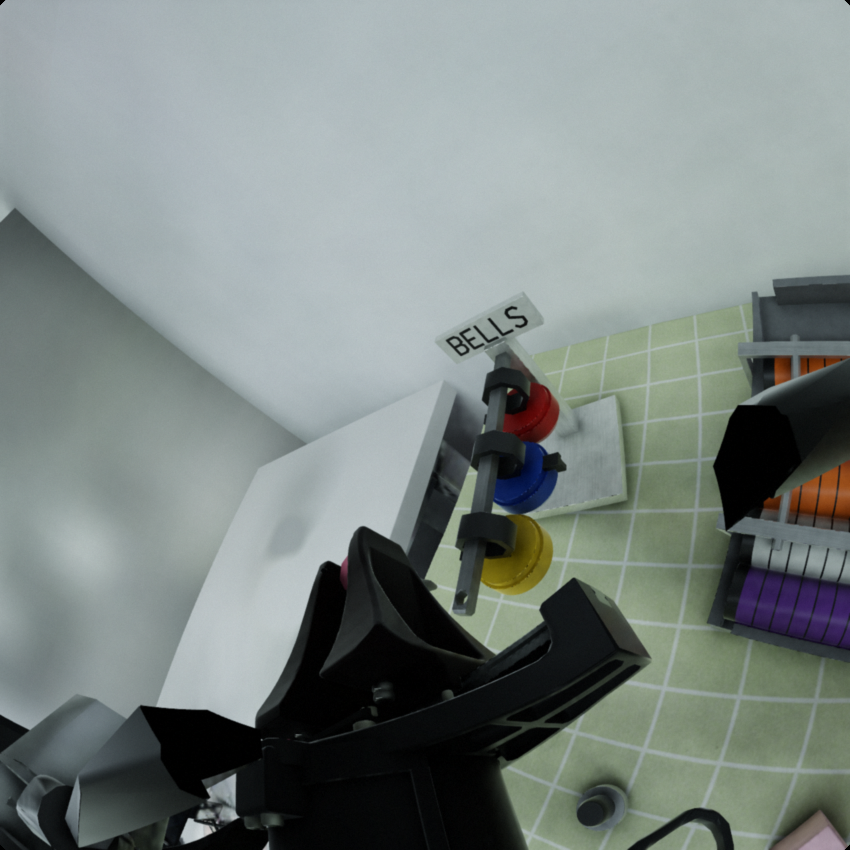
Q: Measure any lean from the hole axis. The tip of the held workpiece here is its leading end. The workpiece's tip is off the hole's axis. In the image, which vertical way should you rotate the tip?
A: Down

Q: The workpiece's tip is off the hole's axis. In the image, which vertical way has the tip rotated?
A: Up

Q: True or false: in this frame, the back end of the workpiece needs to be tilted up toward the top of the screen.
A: True

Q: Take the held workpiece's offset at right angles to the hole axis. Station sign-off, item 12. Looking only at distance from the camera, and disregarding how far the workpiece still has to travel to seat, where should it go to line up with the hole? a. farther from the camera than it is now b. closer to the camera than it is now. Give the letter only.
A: b
